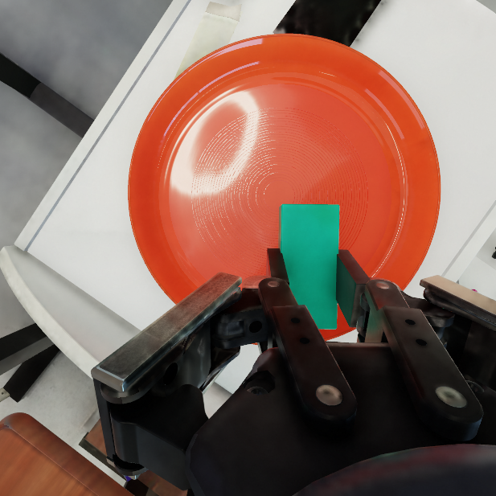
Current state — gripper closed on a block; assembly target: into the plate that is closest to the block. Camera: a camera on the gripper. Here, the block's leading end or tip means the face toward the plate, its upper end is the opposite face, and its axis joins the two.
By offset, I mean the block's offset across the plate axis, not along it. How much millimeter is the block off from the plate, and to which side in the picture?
10.3 mm to the right

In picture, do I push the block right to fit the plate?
No

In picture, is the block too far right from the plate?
Yes

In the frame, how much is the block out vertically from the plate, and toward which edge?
39.3 mm, toward the bottom edge
